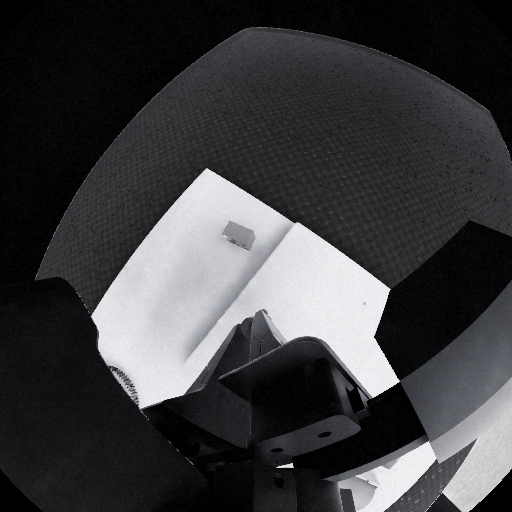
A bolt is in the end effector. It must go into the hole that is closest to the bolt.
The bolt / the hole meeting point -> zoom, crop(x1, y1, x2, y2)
crop(220, 270, 320, 370)
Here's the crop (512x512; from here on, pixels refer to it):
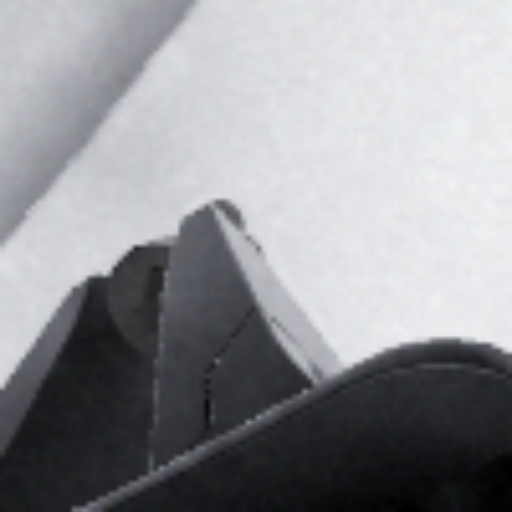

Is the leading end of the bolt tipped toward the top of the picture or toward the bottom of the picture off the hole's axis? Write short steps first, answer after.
Leading end at (237, 262)
20 mm back along its center line: (184, 288)
If it were straight, that would be at (226, 265)
The difference has a component of 22.6 px toward the bottom of the picture
At about 8.6 px/mm, that's 22.6 / 8.6 = 2.6 mm
Its rear end leans asin(2.6 / 20) = 7° that way, so its leading end points toward the top of the picture
Answer: Up

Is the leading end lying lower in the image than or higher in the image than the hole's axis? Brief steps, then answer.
Leading end at (237, 262), hole at (212, 227)
Gap along the axis ≈ 14.6 mm
Pushed straight in, it lands at (243, 260)
Its miss has a component of 33.2 px toward the bottom of the picture
Scale that way ≈ 6.89 px/mm
Offset = 33.2 / 6.89 = 4.8 mm
Answer: Lower

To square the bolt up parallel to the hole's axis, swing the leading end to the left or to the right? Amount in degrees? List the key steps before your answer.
Leading end at (237, 262)
20 mm back along its center line: (184, 288)
If it were straight, that would be at (226, 265)
The difference has a component of 42.6 px to the left
At about 8.7 px/mm, that's 42.6 / 8.7 = 4.9 mm
Its rear end leans asin(4.9 / 20) = 14° that way, so its leading end points to the right
Answer: Left, 14°
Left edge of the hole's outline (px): (181, 227)
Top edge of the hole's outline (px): (212, 196)
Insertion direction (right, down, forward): [0.11, 0.26, 0.96]
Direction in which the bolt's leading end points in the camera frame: [0.35, 0.12, 0.93]
